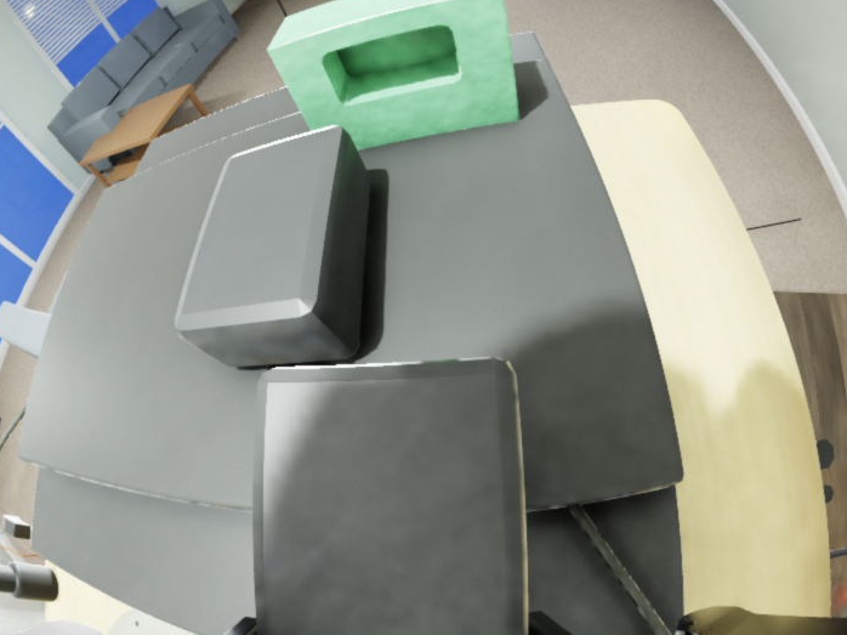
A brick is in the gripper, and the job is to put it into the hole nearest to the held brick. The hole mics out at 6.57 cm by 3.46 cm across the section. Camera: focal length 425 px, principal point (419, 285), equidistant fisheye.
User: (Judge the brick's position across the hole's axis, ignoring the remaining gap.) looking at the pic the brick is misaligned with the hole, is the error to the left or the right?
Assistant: to the right
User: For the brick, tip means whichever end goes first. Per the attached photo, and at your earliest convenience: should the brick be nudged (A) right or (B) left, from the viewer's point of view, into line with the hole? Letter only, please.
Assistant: B
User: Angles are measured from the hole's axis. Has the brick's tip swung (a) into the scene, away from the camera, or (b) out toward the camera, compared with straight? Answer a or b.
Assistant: b
